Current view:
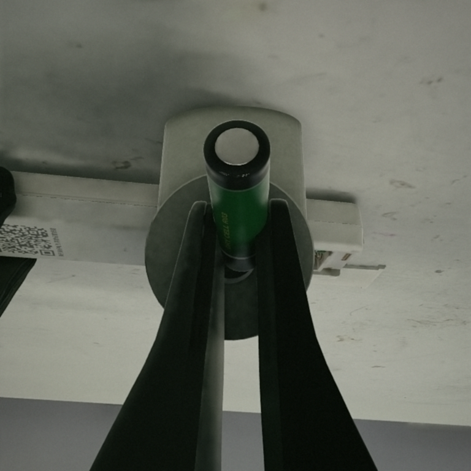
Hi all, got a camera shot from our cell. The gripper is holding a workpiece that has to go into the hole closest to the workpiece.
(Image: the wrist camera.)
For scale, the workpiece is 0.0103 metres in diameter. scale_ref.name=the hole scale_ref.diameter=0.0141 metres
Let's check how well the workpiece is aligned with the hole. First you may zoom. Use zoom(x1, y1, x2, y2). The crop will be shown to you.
zoom(130, 160, 340, 370)
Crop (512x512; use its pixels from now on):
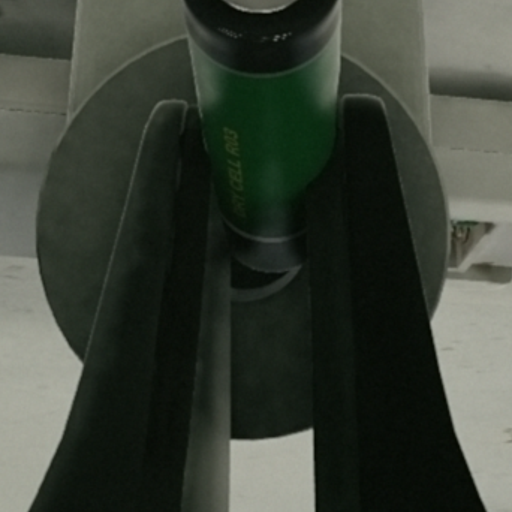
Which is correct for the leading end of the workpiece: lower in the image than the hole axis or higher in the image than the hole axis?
Higher
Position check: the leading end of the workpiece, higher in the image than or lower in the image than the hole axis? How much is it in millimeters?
Higher, 1.8 mm
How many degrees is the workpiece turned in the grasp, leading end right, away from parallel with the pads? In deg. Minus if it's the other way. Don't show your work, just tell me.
-1
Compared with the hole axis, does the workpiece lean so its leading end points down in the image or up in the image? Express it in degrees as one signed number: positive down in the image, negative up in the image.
25
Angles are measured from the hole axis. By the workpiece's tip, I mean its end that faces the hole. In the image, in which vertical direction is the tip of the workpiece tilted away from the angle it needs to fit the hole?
Down
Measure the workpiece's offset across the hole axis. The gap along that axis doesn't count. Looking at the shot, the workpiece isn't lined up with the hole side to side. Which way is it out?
Right
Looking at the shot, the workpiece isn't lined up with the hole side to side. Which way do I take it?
Left
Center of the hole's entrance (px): [242, 234]
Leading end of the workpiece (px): [274, 227]
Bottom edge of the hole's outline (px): [242, 301]
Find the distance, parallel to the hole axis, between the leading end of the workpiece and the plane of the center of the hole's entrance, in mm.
Unclear when looking along the axis: roughly 10 to 24 mm. A side view would settle it.
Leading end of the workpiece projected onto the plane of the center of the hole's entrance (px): [276, 217]
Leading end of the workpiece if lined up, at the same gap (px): [235, 247]
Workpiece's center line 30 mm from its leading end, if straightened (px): [269, 254]
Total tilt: 25°
